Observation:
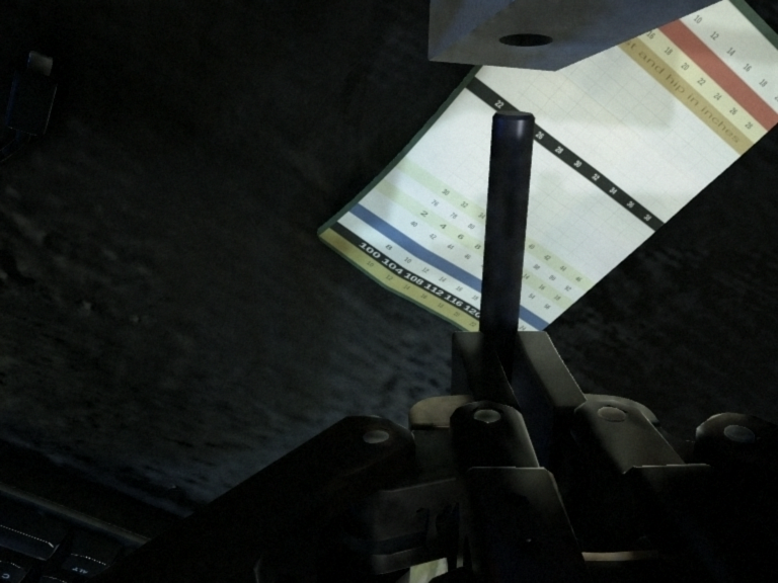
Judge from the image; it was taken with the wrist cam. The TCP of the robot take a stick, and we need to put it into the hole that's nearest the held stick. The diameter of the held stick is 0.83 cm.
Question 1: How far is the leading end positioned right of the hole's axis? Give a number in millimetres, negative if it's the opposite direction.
-1.6

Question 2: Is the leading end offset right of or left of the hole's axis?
left

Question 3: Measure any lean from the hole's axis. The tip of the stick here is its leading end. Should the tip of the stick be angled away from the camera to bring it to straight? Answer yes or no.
yes

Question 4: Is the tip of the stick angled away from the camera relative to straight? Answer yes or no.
no

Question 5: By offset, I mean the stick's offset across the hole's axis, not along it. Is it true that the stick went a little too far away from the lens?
No

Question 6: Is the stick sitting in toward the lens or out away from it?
in

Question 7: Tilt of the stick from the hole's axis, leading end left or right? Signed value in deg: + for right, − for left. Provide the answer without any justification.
1.4
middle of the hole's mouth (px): (526, 40)
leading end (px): (514, 113)
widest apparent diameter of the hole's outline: 55 px
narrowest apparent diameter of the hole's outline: 13 px
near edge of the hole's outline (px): (526, 33)
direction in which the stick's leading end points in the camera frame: [0.02, -0.94, -0.34]
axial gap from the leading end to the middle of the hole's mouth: 15.8 mm
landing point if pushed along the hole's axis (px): (518, 29)
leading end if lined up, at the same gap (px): (522, 119)
